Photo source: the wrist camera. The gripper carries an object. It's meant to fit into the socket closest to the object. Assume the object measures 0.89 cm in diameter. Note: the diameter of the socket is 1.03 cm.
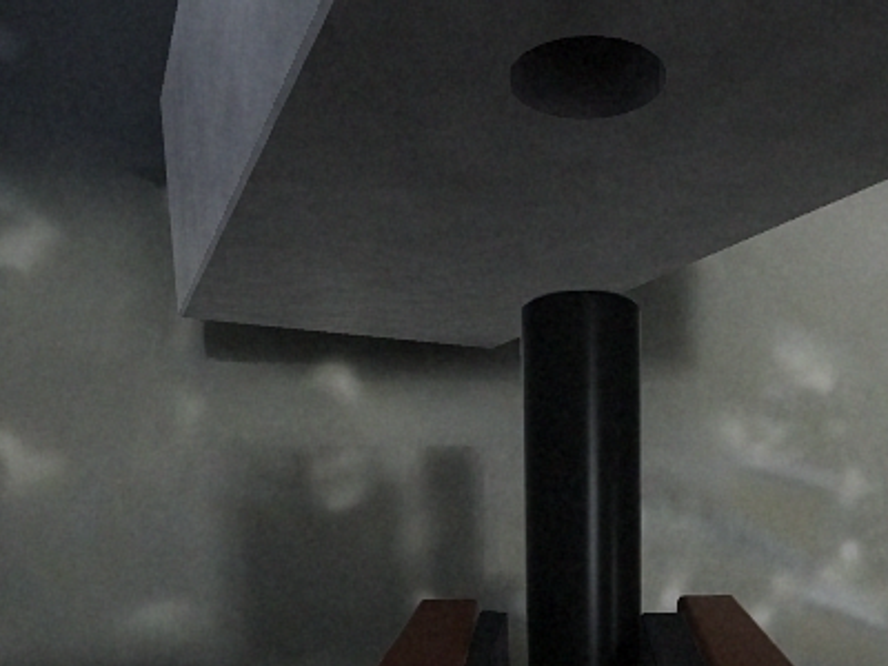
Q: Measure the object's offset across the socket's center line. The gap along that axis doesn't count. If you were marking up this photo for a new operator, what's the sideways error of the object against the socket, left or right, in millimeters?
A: Left, 0.7 mm
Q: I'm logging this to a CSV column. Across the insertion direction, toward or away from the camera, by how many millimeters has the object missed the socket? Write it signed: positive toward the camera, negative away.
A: -5.9
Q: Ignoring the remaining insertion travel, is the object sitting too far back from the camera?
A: Yes.
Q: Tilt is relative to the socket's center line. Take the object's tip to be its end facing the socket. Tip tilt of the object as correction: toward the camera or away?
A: As correction, the tip should be tilted 2° toward the camera.
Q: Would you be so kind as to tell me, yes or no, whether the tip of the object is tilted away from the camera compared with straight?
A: Yes
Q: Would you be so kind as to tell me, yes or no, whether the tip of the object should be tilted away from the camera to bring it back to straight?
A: No
